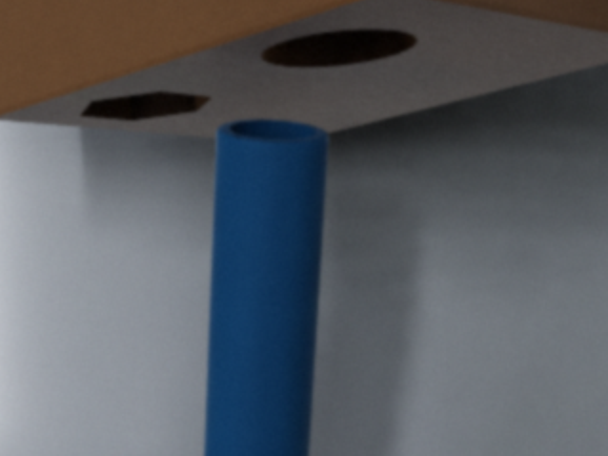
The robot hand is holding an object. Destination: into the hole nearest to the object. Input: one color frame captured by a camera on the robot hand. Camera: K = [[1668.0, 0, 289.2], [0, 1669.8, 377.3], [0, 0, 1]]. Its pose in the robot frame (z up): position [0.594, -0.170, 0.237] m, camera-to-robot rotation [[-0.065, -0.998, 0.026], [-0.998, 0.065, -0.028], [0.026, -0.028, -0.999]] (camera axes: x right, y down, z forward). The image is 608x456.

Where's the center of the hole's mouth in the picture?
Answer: (338, 49)
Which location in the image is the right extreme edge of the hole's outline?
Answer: (417, 41)
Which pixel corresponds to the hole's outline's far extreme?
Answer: (338, 65)
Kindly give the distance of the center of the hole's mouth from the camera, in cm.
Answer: 18.3 cm
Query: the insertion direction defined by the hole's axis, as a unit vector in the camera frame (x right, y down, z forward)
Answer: [-0.09, -1.00, 0.03]
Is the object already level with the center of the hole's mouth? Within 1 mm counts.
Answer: no
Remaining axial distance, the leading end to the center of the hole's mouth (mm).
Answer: 7.6 mm
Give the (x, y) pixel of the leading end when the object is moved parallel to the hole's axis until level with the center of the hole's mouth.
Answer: (266, 60)
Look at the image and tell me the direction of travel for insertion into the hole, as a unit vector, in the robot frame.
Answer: [1.00, 0.03, 0.00]
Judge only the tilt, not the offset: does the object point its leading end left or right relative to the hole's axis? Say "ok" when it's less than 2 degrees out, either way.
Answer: right
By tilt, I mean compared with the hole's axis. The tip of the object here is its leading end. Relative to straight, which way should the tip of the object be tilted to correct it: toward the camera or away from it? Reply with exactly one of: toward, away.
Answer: away
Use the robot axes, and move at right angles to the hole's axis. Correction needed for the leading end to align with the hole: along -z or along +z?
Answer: +z
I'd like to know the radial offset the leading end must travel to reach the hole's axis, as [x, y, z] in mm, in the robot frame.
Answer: [0.2, -7.8, 2.6]
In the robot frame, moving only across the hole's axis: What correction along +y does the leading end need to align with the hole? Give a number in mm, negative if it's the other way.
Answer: -7.8
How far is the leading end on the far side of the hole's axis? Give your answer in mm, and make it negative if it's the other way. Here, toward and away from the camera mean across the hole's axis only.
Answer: 2.2
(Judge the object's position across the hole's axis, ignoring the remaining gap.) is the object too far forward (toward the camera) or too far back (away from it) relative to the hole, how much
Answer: too far back, 2.2 mm
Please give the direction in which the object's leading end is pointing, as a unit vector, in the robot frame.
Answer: [0.92, -0.10, 0.37]
